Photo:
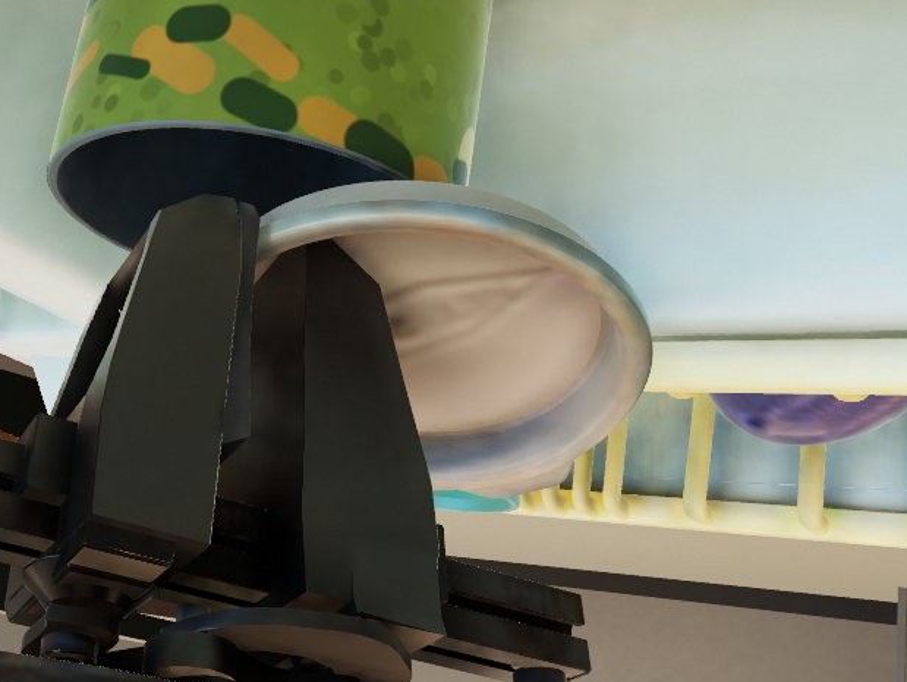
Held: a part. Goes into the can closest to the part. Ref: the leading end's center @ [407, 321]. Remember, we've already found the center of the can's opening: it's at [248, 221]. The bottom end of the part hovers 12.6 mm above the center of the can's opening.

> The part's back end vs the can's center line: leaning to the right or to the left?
Right
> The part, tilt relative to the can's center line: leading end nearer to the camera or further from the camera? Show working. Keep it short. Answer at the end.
If it were straight, the part would be seen about 72° from end-on
It's seen about 52° from end-on
Its back end leans 72 - 52 = 20° nearer to the camera, so its leading end points further from the camera
So: Further
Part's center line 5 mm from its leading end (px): [406, 349]
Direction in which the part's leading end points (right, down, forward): [0.15, -0.79, 0.60]
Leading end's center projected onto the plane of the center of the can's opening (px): [418, 241]
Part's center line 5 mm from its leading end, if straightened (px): [402, 354]
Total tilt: 20°
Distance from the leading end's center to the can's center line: 25.6 mm
